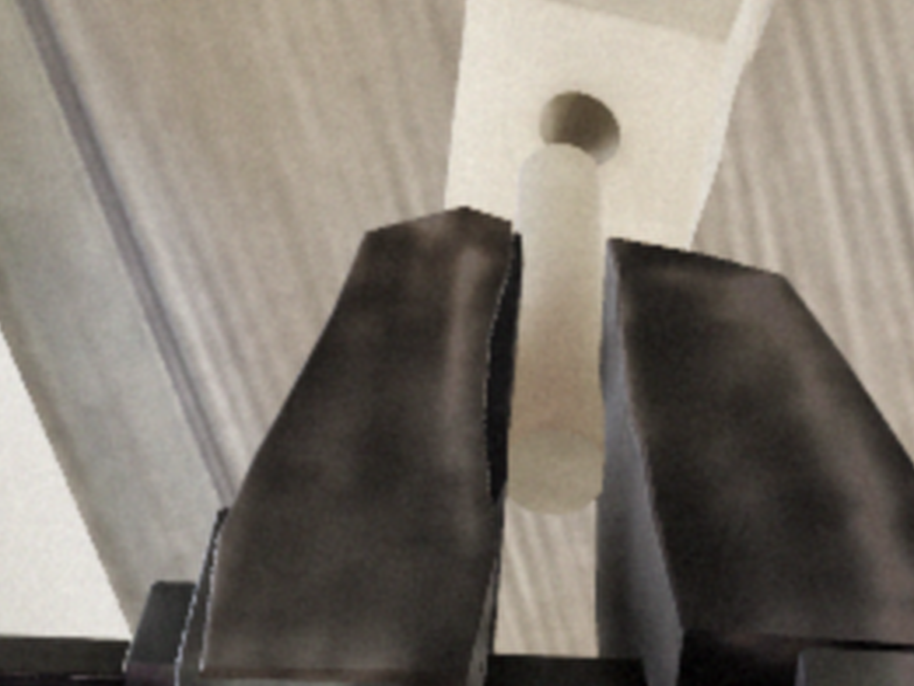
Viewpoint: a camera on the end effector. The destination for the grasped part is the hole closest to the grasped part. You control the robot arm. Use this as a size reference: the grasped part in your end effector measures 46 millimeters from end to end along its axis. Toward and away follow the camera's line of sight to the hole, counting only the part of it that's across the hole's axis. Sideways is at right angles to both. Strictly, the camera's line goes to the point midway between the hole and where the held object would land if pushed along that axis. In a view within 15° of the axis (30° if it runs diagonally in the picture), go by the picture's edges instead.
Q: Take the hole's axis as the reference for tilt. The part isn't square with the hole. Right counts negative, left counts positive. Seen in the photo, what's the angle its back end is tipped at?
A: -13°
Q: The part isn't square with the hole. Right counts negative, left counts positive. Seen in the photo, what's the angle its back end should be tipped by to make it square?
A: 13°
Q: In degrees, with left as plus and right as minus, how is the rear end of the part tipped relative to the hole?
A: -13°
